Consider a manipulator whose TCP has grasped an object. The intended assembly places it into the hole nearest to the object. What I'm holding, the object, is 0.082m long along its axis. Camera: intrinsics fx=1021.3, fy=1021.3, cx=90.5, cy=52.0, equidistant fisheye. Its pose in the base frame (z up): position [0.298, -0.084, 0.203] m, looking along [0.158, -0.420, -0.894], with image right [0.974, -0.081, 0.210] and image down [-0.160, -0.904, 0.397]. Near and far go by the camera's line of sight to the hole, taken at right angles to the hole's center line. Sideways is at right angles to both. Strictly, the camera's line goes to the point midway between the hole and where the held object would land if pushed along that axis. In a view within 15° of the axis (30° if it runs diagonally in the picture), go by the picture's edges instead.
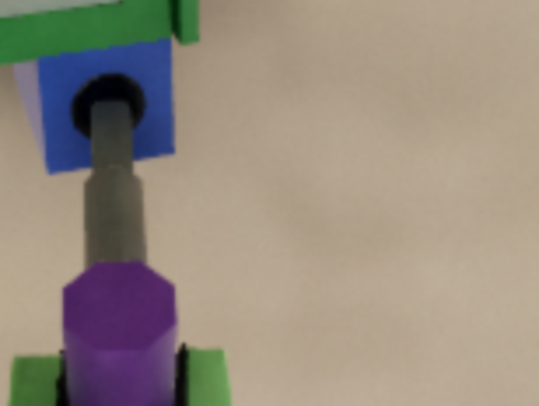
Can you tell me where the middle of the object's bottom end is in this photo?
(110, 110)

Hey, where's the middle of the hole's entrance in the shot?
(108, 107)

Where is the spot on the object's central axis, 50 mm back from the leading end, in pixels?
(117, 308)

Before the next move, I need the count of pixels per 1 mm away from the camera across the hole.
4.2

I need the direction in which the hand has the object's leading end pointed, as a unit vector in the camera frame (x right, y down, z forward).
[-0.01, -0.64, 0.77]

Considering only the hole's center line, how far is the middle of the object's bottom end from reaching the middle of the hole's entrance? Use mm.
1.9 mm

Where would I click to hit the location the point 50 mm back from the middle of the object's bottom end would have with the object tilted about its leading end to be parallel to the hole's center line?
(179, 246)

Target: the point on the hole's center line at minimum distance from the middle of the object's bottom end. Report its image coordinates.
(110, 111)

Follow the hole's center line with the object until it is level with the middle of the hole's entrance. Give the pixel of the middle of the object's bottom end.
(108, 106)

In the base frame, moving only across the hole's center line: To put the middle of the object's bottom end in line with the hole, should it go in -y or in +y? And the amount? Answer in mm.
-y, 0.2 mm

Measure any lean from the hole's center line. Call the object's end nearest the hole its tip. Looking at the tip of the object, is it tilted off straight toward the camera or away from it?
Toward

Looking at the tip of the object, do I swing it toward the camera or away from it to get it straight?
Away

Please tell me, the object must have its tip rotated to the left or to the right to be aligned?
To the left.

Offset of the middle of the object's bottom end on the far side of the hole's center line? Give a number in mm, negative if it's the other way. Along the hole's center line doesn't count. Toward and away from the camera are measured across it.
-0.2

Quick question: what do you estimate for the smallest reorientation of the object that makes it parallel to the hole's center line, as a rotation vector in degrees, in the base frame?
[-15, 12, 0]

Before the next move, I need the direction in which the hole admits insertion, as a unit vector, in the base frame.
[0.00, 0.00, -1.00]
